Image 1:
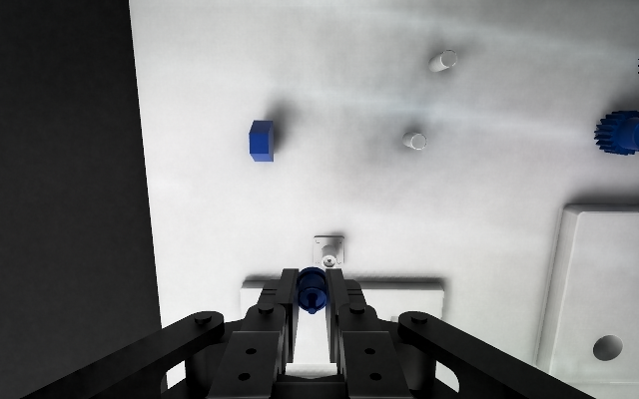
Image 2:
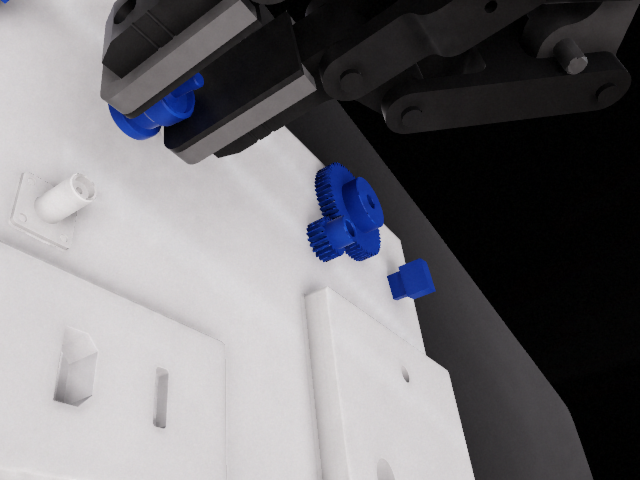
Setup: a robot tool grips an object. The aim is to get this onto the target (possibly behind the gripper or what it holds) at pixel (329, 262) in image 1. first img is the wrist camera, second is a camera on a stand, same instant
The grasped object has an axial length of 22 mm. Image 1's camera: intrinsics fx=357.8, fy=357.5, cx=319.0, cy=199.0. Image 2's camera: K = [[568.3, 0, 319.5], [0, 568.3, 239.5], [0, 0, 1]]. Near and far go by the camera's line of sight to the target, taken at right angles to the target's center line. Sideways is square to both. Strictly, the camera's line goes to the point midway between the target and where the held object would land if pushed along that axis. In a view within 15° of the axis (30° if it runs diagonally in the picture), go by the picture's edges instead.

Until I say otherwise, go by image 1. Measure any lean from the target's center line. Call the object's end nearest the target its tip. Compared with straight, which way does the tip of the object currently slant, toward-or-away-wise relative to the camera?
Toward the camera
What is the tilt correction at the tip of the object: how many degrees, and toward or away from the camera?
9° away from the camera
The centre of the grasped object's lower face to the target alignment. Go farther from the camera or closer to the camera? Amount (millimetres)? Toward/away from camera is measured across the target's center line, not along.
3.3 mm farther
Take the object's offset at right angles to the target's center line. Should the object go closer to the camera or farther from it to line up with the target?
Farther
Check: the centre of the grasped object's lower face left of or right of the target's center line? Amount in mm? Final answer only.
8.6 mm left
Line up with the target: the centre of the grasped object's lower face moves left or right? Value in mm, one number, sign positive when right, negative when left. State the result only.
8.6
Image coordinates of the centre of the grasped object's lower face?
[312, 279]
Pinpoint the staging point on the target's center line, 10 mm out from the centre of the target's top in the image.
[330, 270]
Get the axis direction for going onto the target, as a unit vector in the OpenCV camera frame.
[0.00, -0.23, 0.97]
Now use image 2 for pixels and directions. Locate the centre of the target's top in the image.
[84, 187]
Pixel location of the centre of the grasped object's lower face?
[131, 112]
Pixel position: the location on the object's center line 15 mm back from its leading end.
[177, 89]
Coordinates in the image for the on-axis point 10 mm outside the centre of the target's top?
[110, 170]
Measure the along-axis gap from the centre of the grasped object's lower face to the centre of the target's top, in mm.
26.7
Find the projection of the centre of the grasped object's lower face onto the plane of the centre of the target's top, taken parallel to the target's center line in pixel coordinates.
[57, 161]
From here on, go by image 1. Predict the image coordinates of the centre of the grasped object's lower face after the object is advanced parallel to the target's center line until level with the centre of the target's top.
[313, 256]
